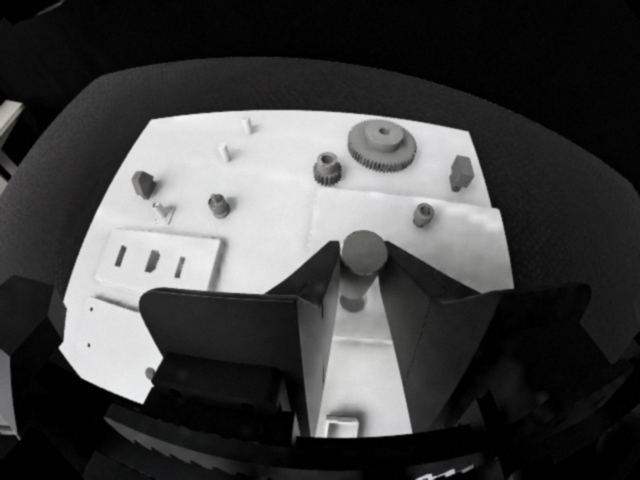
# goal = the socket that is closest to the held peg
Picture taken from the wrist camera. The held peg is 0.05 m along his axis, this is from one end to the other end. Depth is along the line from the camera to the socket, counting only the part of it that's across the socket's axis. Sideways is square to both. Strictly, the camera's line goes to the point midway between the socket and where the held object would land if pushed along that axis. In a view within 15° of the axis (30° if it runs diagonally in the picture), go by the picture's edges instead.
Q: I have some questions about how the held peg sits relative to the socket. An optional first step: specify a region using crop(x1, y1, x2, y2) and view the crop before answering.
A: crop(280, 230, 400, 350)
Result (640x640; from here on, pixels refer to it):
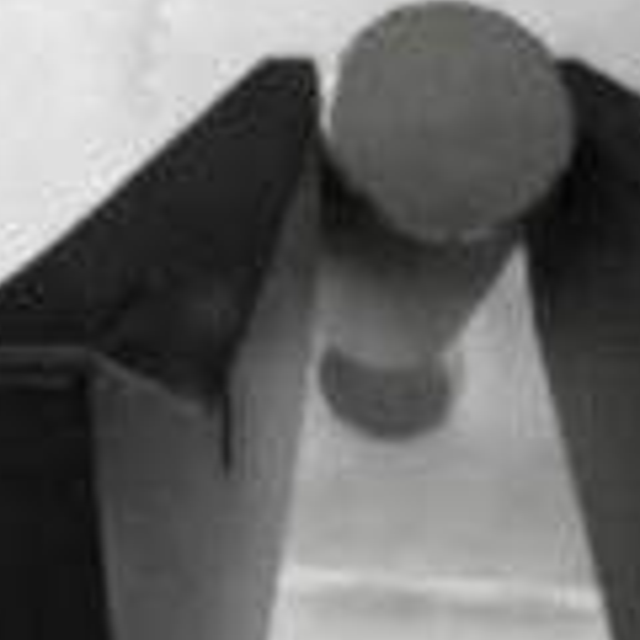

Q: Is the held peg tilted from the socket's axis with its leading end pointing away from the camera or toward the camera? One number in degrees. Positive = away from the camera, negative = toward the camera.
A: 4.7

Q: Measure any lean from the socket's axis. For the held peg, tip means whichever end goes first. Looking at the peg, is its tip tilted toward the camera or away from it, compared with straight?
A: away
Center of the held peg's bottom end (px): (390, 287)
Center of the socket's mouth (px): (392, 365)
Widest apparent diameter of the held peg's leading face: 168 px
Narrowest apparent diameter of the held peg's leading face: 163 px
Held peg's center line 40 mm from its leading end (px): (434, 161)
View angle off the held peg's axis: 13.2°
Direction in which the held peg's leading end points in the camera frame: [0.04, 0.37, 0.93]
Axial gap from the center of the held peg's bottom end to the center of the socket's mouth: 26.1 mm
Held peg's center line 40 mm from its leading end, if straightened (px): (444, 117)
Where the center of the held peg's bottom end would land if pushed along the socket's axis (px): (368, 354)
